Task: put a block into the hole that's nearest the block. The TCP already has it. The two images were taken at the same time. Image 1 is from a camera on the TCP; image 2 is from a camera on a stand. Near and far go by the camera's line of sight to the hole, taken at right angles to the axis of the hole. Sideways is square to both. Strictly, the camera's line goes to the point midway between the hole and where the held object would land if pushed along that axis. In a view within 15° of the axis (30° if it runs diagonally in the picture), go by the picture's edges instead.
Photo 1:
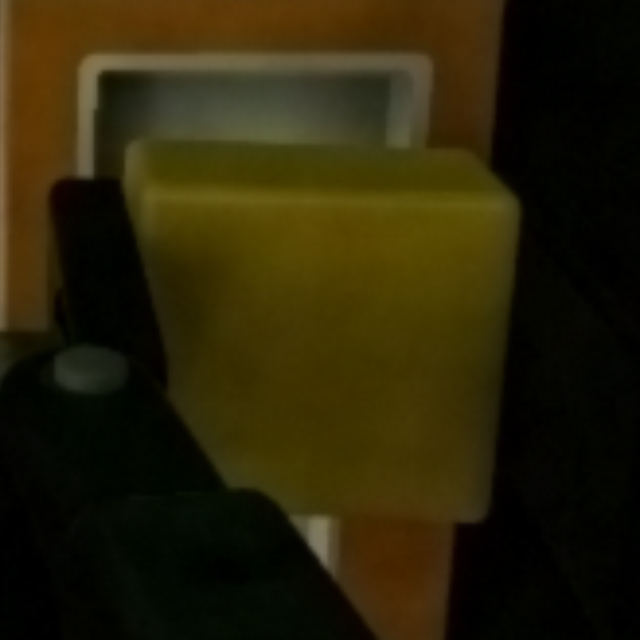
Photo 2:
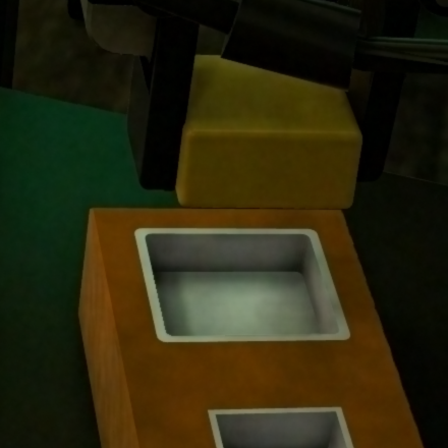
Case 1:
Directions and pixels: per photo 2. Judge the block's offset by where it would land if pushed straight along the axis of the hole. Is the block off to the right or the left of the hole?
It's off to the left.

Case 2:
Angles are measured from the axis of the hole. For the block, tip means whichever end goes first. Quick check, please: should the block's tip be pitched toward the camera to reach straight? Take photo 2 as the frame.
No

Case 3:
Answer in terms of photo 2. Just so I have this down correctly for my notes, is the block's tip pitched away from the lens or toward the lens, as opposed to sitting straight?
Toward

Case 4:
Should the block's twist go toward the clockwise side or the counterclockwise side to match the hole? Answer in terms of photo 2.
counterclockwise

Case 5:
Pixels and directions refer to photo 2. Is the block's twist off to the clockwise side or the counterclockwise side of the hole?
clockwise

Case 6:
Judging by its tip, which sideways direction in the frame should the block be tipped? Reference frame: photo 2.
Left

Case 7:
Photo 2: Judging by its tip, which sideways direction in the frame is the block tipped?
Right

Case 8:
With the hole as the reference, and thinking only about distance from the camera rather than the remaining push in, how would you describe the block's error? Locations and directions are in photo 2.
Further from the camera than the target
